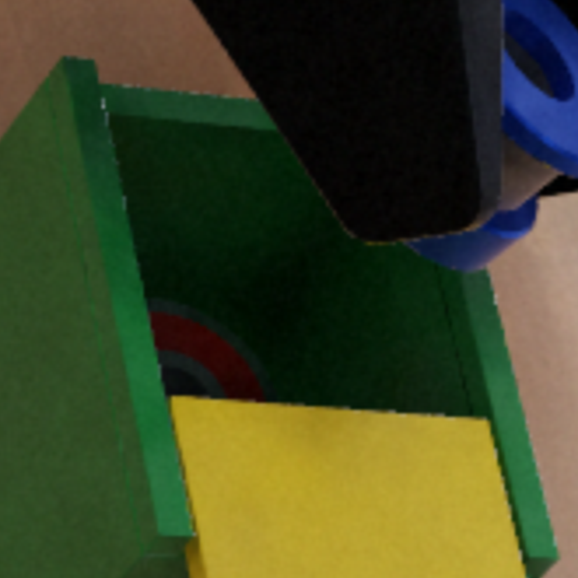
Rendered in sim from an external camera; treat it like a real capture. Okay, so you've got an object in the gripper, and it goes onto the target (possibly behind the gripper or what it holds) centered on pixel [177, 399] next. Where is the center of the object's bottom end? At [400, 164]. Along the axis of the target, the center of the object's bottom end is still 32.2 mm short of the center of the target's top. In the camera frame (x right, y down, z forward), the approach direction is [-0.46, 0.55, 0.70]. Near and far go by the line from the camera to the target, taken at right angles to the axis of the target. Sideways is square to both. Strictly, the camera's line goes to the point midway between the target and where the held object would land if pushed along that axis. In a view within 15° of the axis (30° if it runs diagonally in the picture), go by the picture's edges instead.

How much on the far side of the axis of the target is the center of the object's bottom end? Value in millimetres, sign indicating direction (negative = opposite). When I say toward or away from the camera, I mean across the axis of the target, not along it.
3.8
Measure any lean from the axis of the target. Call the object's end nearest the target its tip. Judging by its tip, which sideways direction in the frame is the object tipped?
Left
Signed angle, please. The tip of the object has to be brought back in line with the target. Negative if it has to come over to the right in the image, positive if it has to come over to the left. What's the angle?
-10°
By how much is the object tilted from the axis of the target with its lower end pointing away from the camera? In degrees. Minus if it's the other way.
-21
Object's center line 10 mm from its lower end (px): [496, 86]
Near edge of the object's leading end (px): [370, 214]
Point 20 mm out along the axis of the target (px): [289, 265]
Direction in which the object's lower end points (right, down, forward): [-0.71, 0.58, 0.39]
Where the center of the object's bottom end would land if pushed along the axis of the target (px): [215, 384]
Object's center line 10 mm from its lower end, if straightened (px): [461, 90]
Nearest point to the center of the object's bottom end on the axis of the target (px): [361, 178]
